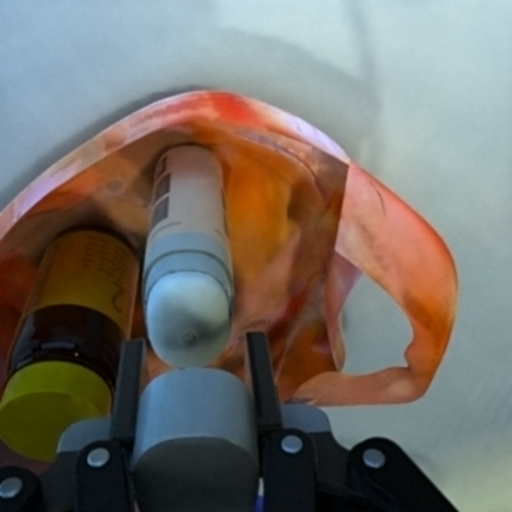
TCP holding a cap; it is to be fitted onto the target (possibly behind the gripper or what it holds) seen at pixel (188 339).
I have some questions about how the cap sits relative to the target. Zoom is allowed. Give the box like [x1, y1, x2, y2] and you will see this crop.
[0, 222, 290, 512]
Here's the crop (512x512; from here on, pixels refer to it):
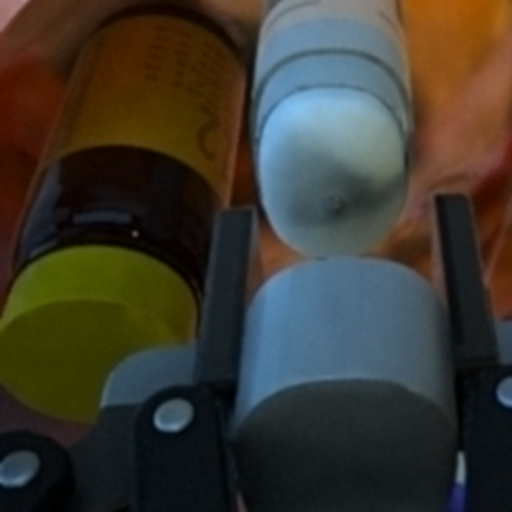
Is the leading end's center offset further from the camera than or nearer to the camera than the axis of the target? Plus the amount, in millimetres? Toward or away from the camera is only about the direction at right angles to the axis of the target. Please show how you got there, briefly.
Leading end at (348, 355), target at (332, 207)
Gap along the axis ≈ 31.9 mm
Pushed straight on, it lands at (348, 214)
Its miss has a component of 7.1 px further from the camera
Scale that way ≈ 4.08 px/mm
Offset = 7.1 / 4.08 = 1.7 mm
Answer: further, 1.7 mm
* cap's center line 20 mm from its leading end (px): (347, 471)
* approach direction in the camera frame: [-0.08, -0.57, 0.82]
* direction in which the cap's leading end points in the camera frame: [-0.07, -0.58, 0.81]
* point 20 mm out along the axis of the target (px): (331, 290)
